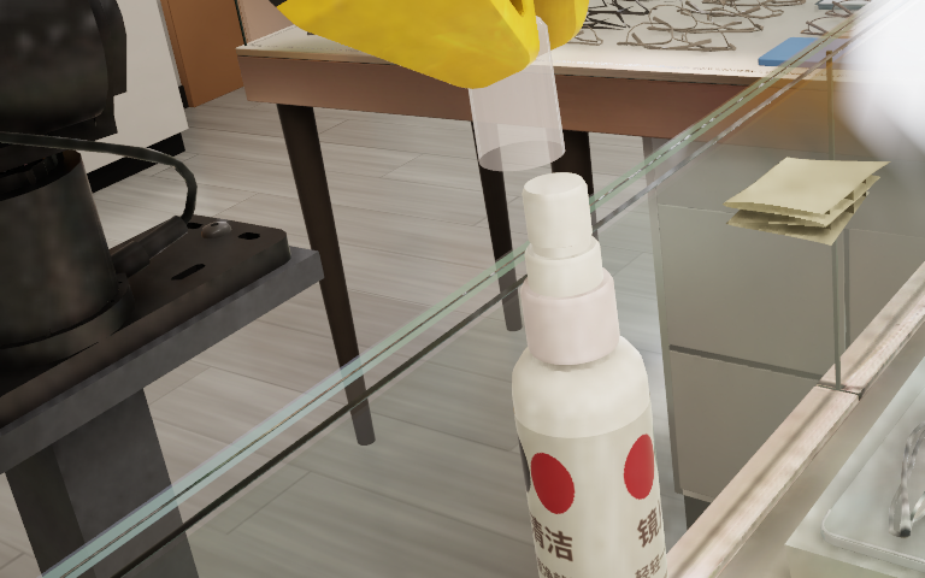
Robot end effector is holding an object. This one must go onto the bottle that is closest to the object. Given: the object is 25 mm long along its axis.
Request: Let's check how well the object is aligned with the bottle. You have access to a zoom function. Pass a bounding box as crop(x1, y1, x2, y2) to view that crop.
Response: crop(410, 30, 620, 240)
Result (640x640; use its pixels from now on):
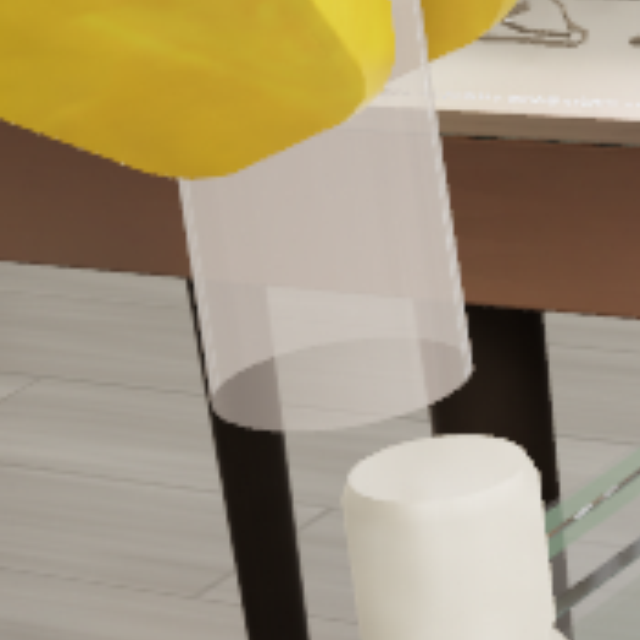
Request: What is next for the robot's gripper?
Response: Move the object 5 mm right and 5 mm farther from the camera. Then slide it straight on.
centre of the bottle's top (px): [437, 468]
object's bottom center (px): [341, 383]
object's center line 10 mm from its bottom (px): [318, 228]
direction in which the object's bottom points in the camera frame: [0.16, 0.90, 0.41]
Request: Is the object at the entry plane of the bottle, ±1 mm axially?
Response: no
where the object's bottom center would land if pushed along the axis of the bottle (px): [358, 506]
